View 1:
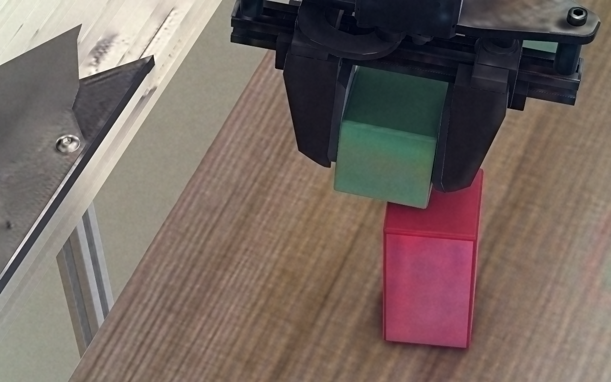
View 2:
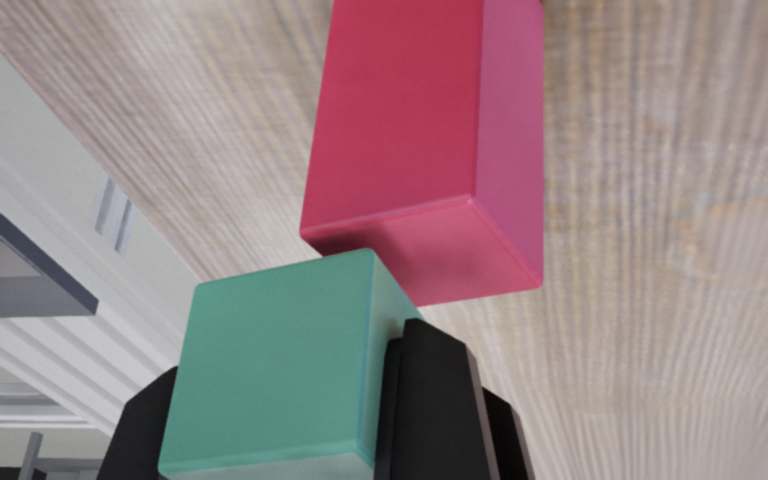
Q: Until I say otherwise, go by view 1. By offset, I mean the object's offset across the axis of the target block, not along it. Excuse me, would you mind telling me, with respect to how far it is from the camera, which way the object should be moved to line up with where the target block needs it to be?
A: Nearer the camera
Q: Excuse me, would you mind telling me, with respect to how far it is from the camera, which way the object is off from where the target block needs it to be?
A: Too far from the camera
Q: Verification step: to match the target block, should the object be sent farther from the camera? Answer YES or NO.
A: NO
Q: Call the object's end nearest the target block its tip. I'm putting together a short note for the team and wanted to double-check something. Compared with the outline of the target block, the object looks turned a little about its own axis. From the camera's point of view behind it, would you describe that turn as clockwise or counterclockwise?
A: Clockwise
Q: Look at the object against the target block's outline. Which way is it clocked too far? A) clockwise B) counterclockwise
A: A
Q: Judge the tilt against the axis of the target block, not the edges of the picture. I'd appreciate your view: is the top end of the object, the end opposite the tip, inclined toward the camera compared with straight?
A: No
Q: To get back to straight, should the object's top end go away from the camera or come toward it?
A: Toward
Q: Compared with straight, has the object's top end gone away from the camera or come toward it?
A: Away
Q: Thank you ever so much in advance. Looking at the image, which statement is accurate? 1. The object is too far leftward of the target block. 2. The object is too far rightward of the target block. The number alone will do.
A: 1
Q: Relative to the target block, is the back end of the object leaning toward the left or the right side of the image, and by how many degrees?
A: Toward the right side, 5 degrees
